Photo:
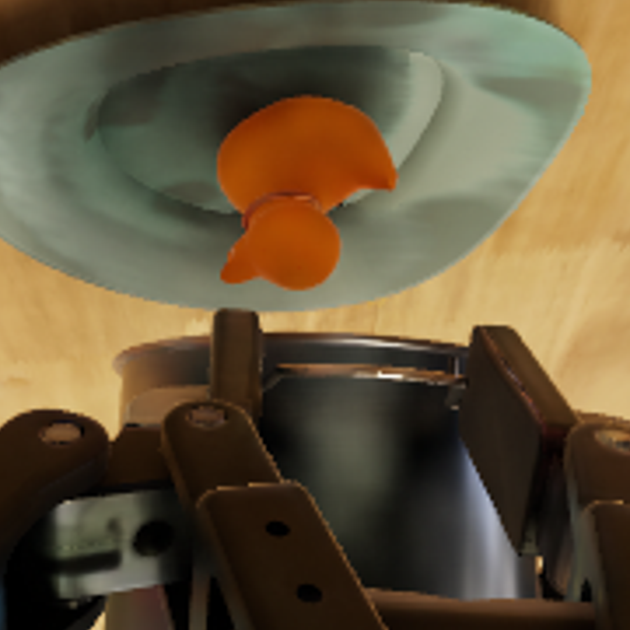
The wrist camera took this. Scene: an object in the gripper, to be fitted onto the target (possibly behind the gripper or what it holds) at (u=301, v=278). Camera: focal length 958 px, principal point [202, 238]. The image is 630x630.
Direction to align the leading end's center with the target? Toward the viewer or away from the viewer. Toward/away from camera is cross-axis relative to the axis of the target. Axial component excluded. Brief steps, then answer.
Leading end at [321, 372], target at [301, 278]
Gap along the axis ≈ 33.4 mm
Pushed straight on, it lands at [301, 257]
Its miss has a component of 20.5 px toward the viewer
Scale that way ≈ 2.33 px/mm
Offset = 20.5 / 2.33 = 8.8 mm
Answer: Away
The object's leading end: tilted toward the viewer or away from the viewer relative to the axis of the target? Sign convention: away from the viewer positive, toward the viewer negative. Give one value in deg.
-20
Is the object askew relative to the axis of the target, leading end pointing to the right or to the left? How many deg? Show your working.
Leading end at [321, 372]
20 mm back along its center line: [320, 462]
If it were straight, that would be at [335, 452]
The difference has a component of 16.8 px to the left
At about 4.57 px/mm, that's 16.8 / 4.57 = 3.7 mm
Its rear end leans asin(3.7 / 20) = 11° that way, so its leading end points to the right
Answer: 11° right
